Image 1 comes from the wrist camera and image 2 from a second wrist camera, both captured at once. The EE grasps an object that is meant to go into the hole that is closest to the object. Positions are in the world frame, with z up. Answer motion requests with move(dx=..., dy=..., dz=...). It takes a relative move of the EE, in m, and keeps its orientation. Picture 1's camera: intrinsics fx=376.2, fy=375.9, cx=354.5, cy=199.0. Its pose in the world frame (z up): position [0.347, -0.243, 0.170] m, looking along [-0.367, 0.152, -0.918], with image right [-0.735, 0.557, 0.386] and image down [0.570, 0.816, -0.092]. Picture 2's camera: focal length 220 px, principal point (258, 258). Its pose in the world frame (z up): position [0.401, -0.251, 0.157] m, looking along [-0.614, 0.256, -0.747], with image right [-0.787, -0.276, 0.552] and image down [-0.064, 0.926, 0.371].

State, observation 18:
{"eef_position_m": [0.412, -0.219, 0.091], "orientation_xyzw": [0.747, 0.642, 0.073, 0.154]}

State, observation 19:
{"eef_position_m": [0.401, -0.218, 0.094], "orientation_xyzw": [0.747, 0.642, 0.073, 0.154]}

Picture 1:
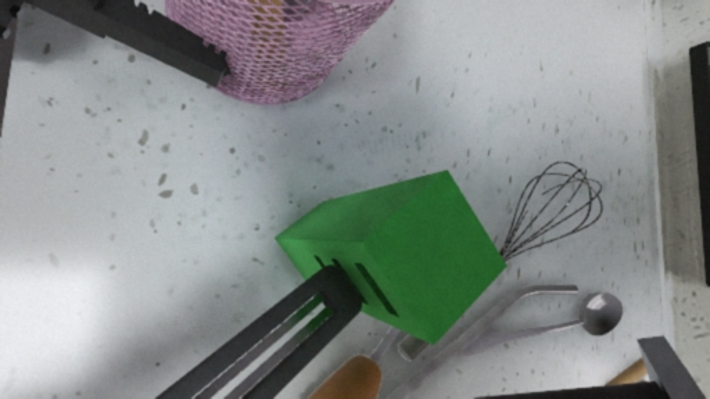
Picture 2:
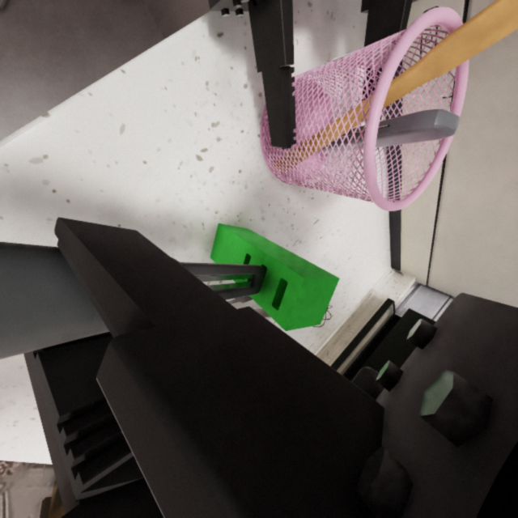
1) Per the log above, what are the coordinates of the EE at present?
[0.401, -0.218, 0.094]

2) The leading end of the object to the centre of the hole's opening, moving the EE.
move(dx=-0.001, dy=0.000, dz=0.000)

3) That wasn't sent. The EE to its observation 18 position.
move(dx=0.011, dy=-0.001, dz=-0.003)
